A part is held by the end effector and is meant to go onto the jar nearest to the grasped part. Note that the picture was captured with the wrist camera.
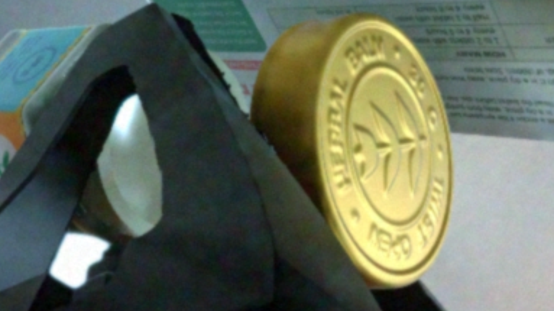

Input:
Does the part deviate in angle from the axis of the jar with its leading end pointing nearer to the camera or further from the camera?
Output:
Nearer
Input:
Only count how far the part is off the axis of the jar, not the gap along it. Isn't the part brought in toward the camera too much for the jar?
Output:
Yes
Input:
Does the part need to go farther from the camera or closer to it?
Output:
Farther from the camera, by 0.8 mm.
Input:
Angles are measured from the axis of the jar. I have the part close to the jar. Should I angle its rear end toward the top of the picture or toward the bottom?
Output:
Bottom
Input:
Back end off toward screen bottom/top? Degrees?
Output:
Toward screen top, 10°
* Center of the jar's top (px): (179, 141)
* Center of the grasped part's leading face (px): (331, 154)
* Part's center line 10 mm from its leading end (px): (390, 146)
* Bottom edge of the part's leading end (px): (342, 293)
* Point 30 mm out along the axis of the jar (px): (307, 151)
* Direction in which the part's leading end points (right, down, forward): [-0.78, 0.16, 0.60]
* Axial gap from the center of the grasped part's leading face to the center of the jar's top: 35.6 mm
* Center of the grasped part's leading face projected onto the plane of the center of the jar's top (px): (176, 142)
